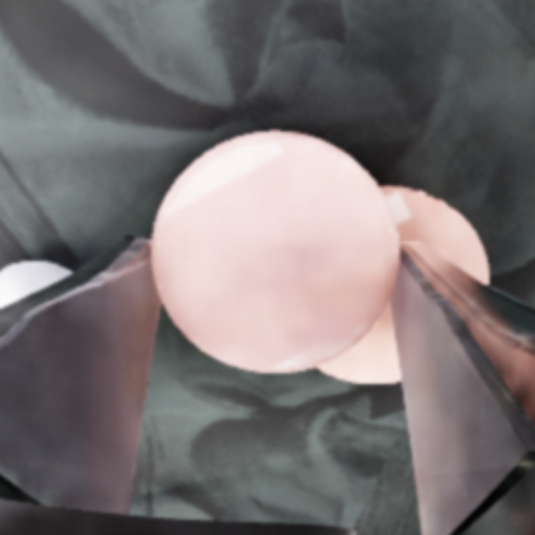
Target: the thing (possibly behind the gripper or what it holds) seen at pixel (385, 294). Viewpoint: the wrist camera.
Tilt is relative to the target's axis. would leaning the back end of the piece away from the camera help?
yes
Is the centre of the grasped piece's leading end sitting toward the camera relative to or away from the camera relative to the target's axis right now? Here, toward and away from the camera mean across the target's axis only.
toward
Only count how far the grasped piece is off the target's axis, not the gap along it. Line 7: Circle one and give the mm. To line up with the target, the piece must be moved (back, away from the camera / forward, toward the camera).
Back, away from the camera, 21 mm
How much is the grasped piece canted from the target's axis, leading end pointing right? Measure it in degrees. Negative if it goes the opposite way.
-2
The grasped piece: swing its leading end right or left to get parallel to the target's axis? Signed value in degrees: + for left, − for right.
-2
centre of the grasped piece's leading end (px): [275, 251]
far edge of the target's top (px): [400, 382]
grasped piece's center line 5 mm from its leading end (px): [275, 257]
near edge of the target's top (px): [367, 191]
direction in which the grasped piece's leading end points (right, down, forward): [-0.04, -0.20, 0.98]
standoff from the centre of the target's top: 8 mm
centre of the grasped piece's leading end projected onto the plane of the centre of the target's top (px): [275, 239]
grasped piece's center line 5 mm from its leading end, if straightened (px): [275, 260]
